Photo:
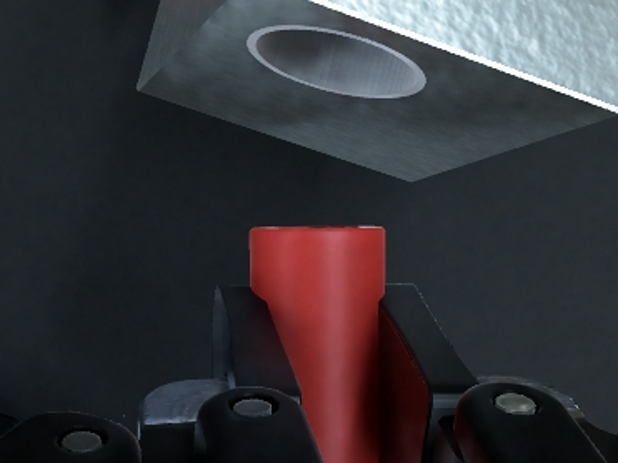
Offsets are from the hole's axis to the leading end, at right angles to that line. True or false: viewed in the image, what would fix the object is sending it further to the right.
False

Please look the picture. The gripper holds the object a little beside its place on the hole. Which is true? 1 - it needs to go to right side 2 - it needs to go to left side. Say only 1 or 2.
2

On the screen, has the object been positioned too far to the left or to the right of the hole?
It has been positioned too far to the right.

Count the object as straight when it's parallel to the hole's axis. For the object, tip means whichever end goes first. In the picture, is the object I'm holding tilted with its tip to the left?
Yes

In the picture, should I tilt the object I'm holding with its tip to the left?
No

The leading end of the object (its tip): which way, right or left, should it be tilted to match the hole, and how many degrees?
Right, 15°

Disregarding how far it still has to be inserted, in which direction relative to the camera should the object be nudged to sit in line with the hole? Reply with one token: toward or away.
toward

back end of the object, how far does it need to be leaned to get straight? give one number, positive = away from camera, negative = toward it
-12°

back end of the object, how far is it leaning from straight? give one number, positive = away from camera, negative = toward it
+12°
